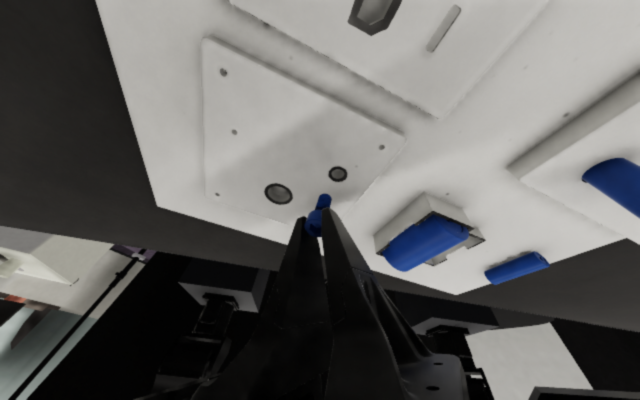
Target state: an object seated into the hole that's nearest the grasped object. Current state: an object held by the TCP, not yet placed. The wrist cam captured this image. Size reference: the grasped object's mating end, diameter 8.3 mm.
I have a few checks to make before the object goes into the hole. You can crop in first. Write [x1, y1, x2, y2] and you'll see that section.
[280, 150, 380, 250]
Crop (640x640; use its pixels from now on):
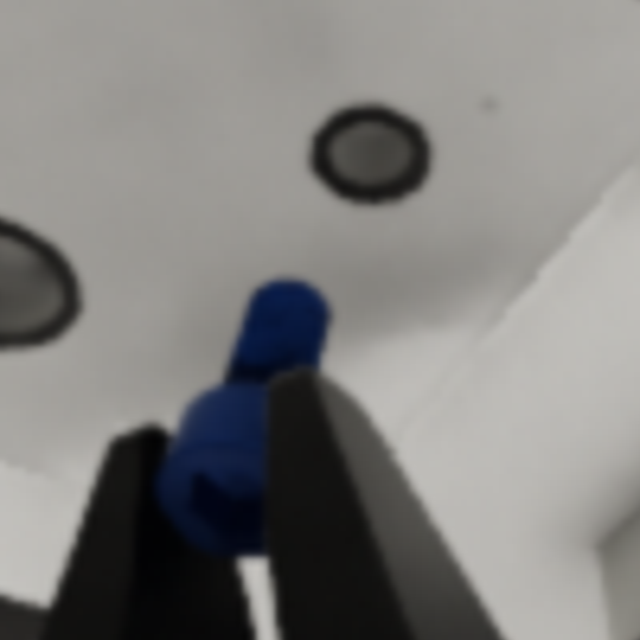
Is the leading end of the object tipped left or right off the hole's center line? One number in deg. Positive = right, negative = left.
+5.8
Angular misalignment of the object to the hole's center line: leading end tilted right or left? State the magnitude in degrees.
right, 5.8°
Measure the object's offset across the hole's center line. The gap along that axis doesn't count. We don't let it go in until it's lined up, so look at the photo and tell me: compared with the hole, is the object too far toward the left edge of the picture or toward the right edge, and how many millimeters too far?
Toward the left edge, 7.2 mm
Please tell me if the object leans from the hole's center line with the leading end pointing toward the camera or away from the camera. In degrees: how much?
away, 10.3°
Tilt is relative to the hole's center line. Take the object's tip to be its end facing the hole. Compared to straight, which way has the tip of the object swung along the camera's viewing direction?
Away from the camera
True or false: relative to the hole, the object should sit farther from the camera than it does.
False
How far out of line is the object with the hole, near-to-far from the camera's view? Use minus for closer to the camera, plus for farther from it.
+7.4 mm
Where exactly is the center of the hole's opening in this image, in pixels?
[370, 156]
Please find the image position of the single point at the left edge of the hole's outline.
[328, 154]
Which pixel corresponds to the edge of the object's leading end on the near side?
[292, 274]
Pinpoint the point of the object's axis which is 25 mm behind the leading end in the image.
[241, 472]
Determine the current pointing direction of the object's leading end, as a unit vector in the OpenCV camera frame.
[0.18, -0.55, 0.82]
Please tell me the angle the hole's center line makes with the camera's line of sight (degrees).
36.6°
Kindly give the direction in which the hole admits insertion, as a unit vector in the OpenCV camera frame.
[0.09, -0.70, 0.71]
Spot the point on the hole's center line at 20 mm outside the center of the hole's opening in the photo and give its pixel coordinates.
[366, 285]
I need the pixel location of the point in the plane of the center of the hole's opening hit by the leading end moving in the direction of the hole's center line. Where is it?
[299, 207]
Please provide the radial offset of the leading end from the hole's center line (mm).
10.3 mm
